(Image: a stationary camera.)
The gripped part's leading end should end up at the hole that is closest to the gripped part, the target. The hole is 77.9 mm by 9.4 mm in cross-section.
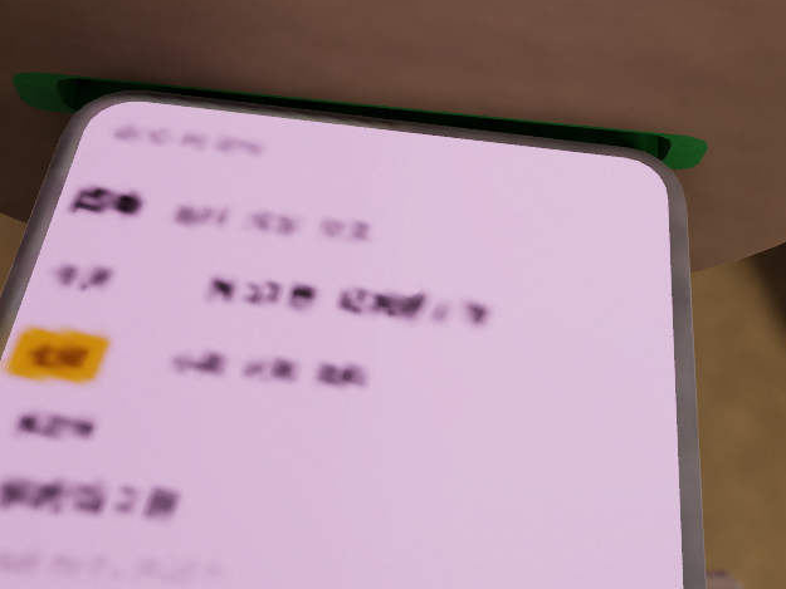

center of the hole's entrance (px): [376, 123]
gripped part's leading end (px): [393, 131]
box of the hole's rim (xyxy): [50, 75, 676, 165]
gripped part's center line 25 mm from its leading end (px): [368, 298]
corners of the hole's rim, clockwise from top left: [50, 75], [676, 136], [660, 165], [66, 110]
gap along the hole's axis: 2 mm
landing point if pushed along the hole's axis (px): [394, 117]
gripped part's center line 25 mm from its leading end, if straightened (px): [372, 319]

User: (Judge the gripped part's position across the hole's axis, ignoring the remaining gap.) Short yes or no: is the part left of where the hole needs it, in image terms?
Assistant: No

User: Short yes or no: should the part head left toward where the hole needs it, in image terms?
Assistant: Yes

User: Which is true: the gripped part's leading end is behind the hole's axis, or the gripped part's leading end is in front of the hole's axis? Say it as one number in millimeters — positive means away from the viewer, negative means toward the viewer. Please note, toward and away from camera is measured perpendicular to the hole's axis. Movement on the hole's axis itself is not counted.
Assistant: -2

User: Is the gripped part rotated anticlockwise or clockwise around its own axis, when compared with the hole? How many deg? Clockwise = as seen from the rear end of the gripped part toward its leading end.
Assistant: 0.2° clockwise

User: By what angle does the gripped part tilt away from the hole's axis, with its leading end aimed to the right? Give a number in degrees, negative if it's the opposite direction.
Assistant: 1.7

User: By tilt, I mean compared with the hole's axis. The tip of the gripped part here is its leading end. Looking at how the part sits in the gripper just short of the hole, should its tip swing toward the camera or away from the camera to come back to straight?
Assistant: Its tip should swing 13.2° toward the camera.

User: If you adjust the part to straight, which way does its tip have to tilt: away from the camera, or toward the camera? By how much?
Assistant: Toward the camera, 13.2 degrees
